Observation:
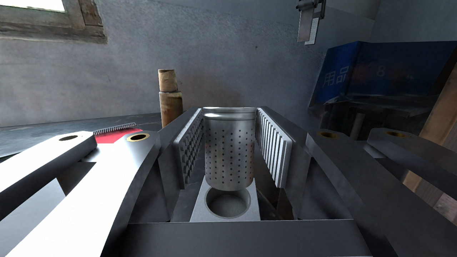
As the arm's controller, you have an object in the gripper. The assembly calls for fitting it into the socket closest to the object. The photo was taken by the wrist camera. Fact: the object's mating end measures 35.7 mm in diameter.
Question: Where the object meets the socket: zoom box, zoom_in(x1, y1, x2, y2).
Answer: zoom_in(150, 37, 370, 257)
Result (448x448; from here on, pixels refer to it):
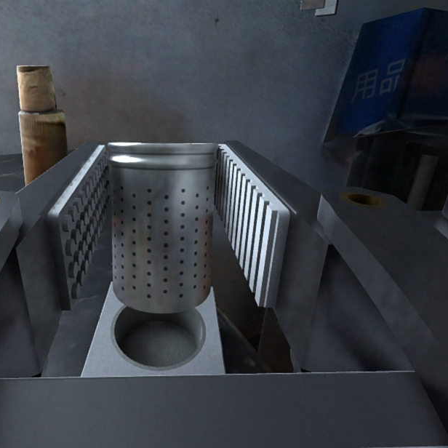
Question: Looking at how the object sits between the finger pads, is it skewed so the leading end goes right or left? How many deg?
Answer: left, 1°
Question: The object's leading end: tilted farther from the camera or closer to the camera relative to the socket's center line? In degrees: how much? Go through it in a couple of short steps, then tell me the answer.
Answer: If it were straight, the object would be seen about 49° from end-on
It's seen about 63° from end-on
Its back end leans 63 - 49 = 14° farther from the camera, so its leading end points closer to the camera
=> closer, 14°
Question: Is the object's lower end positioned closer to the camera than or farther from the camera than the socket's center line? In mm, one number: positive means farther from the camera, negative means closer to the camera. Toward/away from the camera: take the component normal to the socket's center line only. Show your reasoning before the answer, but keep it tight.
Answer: Leading end at (161, 289), socket at (158, 326)
Gap along the axis ≈ 37.0 mm
Pushed straight in, it lands at (160, 360)
Its miss has a component of 33.9 px closer to the camera
Scale that way ≈ 1.92 px/mm
Offset = 33.9 / 1.92 = 17.7 mm
=> -17.7
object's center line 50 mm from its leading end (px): (163, 154)
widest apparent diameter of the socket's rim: 88 px
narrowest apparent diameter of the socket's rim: 71 px
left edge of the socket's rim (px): (114, 325)
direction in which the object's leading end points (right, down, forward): [-0.01, 0.99, 0.14]
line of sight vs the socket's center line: 43°
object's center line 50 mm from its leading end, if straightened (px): (164, 160)
